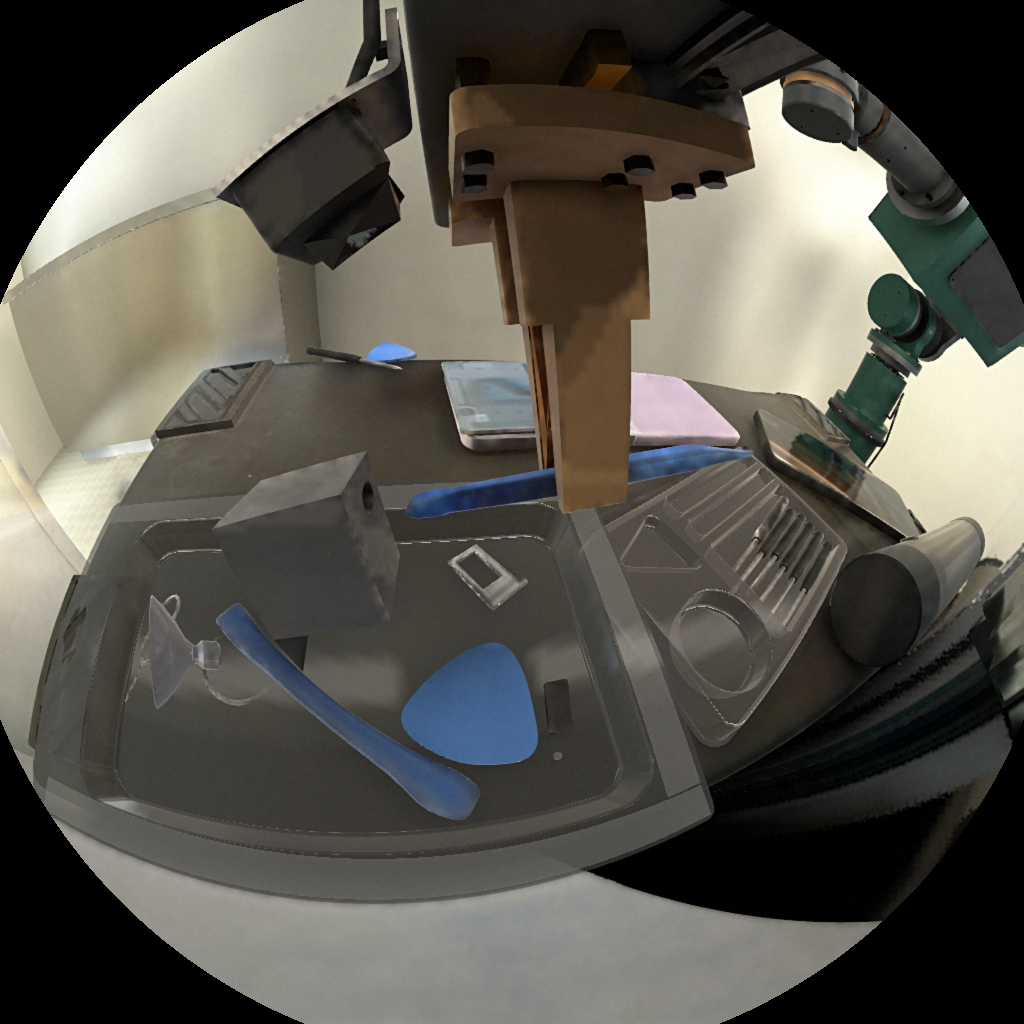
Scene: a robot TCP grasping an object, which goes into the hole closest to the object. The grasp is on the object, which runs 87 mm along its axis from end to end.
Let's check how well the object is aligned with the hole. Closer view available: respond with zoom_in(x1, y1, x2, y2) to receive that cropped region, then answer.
zoom_in(310, 380, 550, 620)
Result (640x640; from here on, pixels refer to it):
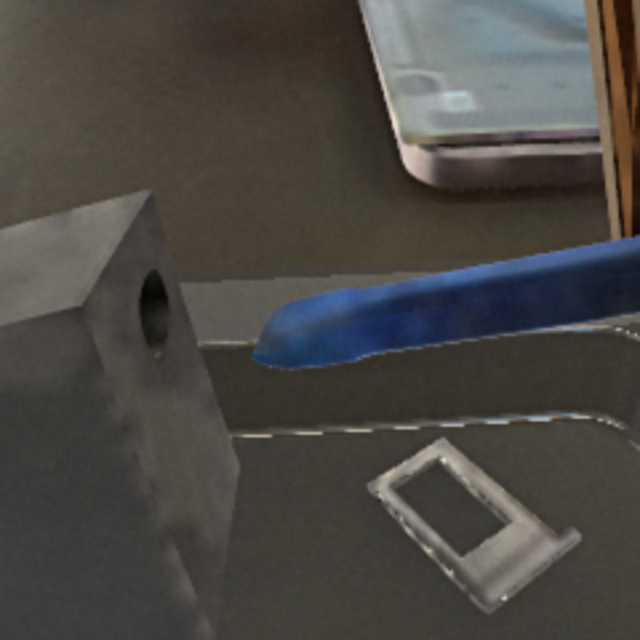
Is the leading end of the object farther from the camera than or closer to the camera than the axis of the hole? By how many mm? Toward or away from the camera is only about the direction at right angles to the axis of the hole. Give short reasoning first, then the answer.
Leading end at (256, 340), hole at (155, 311)
Gap along the axis ≈ 7.0 mm
Pushed straight in, it lands at (174, 359)
Its miss has a component of 8.6 px farther from the camera
Scale that way ≈ 3.33 px/mm
Offset = 8.6 / 3.33 = 2.6 mm
So: 2.6 mm farther
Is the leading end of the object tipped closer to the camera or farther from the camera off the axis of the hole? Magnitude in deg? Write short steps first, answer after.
If it were straight, the object would be seen about 79° from end-on
It's seen about 79° from end-on
Its rear end leans 79 - 79 = 0°
So: 0 deg
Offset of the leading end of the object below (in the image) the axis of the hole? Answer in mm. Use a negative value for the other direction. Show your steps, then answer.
Leading end at (256, 340), hole at (155, 311)
Gap along the axis ≈ 7.0 mm
Pushed straight in, it lands at (174, 359)
Its miss has a component of 50.8 px down in the image
Scale that way ≈ 12.58 px/mm
Offset = 50.8 / 12.58 = 4.0 mm
So: 4.0
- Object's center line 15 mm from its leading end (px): (440, 305)
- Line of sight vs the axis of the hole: 74 deg
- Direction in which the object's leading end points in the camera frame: [-0.98, 0.19, -0.08]
